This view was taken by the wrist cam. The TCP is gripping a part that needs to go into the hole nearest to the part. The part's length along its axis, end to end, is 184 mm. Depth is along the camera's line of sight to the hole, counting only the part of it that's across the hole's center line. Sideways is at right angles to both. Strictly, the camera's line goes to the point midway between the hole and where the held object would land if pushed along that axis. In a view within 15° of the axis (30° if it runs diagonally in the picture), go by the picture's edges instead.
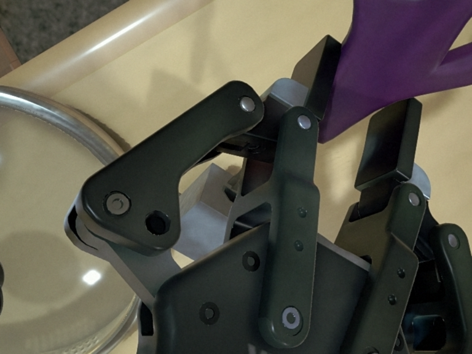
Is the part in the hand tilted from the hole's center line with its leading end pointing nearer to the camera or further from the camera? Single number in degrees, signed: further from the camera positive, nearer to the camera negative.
+9.5
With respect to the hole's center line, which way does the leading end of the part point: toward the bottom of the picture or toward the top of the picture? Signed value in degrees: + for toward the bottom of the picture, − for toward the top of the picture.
-0.2
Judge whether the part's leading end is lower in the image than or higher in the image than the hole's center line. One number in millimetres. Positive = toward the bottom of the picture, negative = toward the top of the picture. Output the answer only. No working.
-4.7
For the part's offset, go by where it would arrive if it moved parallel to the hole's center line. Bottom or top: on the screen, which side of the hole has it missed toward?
top
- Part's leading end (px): [233, 187]
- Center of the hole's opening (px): [235, 198]
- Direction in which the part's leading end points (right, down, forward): [-0.47, 0.43, 0.77]
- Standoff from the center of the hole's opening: 2.3 mm
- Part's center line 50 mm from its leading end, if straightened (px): [292, 135]
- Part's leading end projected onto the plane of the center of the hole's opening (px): [231, 190]
